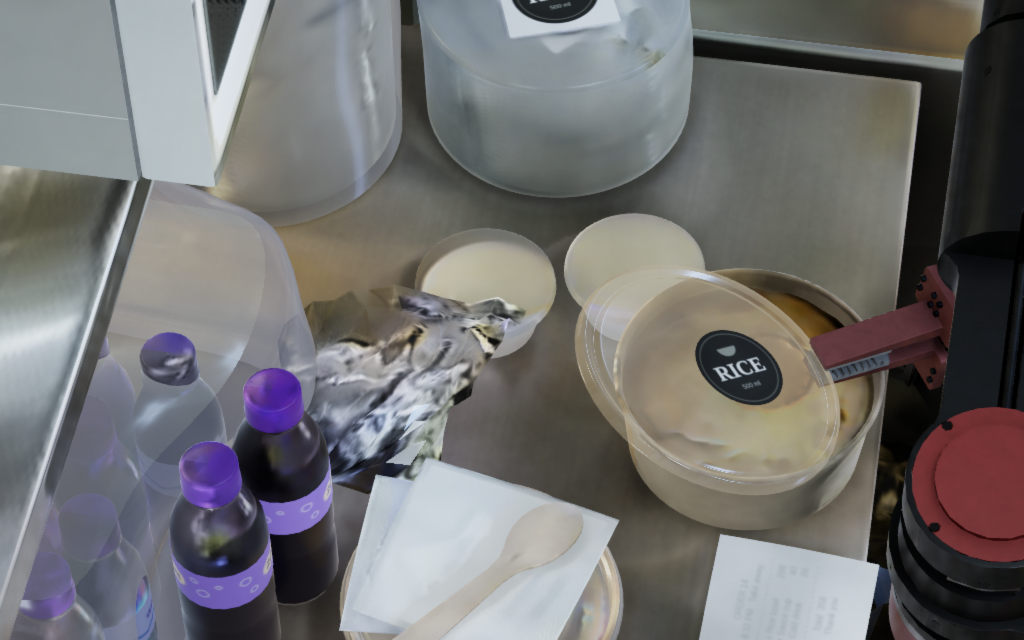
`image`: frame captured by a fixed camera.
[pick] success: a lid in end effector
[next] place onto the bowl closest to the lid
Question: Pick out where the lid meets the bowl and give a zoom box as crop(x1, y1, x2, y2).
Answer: crop(320, 70, 890, 640)
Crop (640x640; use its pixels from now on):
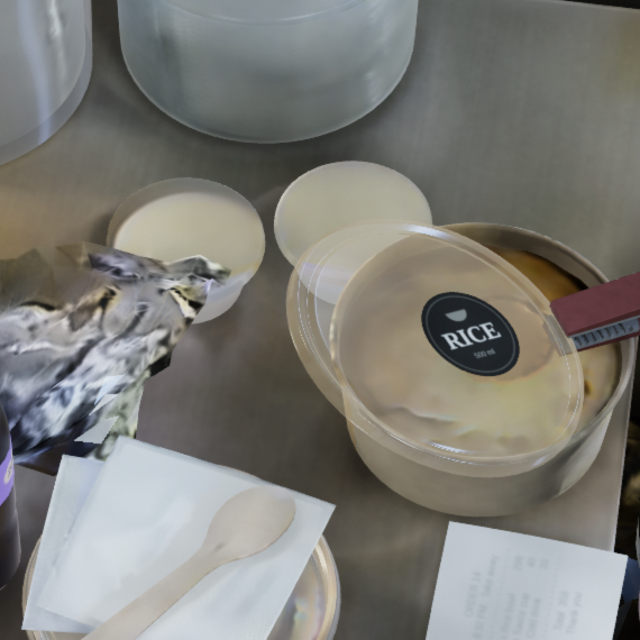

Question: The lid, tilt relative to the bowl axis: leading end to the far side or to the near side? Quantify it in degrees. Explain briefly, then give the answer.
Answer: Leading end at [435, 347]
10 mm back along its center line: [444, 333]
If it were straight, that would be at [436, 333]
The difference has a component of 2.0 px to the far side
At about 1.72 px/mm, that's 2.0 / 1.72 = 1.2 mm
Its back end leans asin(1.2 / 10) = 7° that way, so its leading end points to the near side
Answer: Near side, 7°

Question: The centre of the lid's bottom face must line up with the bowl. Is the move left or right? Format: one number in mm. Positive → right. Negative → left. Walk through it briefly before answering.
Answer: Leading end at [435, 347], bowl at [481, 338]
Gap along the axis ≈ 40.9 mm
Pushed straight on, it lands at [432, 399]
Its miss has a component of 44.9 px left
Scale that way ≈ 2.12 px/mm
Offset = 44.9 / 2.12 = 21.2 mm
Answer: 21.2

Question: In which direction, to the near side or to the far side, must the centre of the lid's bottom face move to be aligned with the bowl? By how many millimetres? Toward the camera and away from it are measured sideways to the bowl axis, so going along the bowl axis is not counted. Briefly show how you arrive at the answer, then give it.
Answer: Leading end at [435, 347], bowl at [481, 338]
Gap along the axis ≈ 40.9 mm
Pushed straight on, it lands at [432, 399]
Its miss has a component of 65.1 px to the near side
Scale that way ≈ 1.68 px/mm
Offset = 65.1 / 1.68 = 38.8 mm
Answer: Far side, 38.8 mm

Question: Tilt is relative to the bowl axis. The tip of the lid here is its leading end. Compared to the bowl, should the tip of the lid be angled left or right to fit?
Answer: Right.

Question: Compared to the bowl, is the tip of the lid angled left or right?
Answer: Left.
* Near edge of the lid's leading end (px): [433, 468]
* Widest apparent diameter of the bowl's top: 305 px
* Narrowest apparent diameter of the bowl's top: 239 px
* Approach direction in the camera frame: [0.01, 0.62, 0.78]
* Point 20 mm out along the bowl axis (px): [483, 312]
